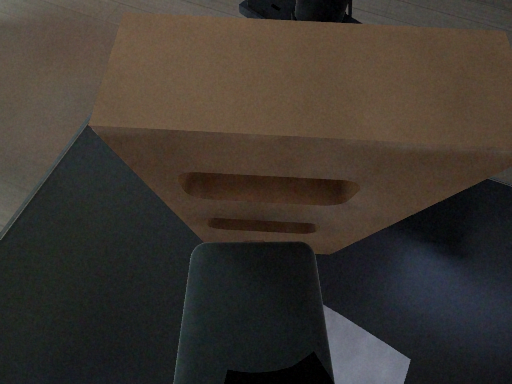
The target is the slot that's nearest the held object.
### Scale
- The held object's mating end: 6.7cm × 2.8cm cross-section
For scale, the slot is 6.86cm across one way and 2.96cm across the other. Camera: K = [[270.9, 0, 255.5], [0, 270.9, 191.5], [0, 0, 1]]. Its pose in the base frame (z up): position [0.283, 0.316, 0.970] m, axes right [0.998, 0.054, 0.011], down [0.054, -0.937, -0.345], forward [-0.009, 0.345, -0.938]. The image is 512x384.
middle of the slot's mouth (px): (262, 226)
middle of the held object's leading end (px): (253, 247)
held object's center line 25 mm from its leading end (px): (253, 291)
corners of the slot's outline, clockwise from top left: (202, 217), (324, 223), (313, 234), (209, 228)
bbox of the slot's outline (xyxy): [202, 217, 324, 234]
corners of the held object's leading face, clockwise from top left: (199, 239), (307, 238), (301, 253), (204, 254)
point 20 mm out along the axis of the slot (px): (260, 259)
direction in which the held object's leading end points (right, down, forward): [-0.01, -0.80, 0.59]
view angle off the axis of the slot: 77.0°
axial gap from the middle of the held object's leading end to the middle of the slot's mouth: 13.8 mm
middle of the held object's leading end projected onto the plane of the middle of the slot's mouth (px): (254, 223)

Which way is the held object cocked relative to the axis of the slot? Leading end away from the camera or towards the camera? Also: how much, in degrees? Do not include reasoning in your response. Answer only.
16.3° away

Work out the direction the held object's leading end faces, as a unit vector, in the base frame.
[-0.06, 0.96, -0.28]

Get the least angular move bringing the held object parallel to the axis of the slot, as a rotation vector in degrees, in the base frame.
[16, 0, -4]

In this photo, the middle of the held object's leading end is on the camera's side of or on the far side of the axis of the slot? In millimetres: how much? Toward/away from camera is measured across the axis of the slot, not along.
Can't tell exactly from this view: probably between 11.0 mm to the camera's side and 0.0 mm. A closer look or another angle would help.

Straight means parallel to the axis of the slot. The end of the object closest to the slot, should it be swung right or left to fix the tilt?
It should be swung right.

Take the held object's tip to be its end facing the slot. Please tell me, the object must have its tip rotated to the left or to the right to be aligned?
To the right.

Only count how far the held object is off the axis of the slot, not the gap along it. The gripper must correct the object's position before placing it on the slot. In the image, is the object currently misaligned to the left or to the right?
To the left

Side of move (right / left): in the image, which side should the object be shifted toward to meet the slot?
Right

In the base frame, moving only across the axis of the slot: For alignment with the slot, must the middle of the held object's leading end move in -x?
no

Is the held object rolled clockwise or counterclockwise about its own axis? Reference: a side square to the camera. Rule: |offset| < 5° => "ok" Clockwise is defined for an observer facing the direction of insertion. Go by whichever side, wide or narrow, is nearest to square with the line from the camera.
ok
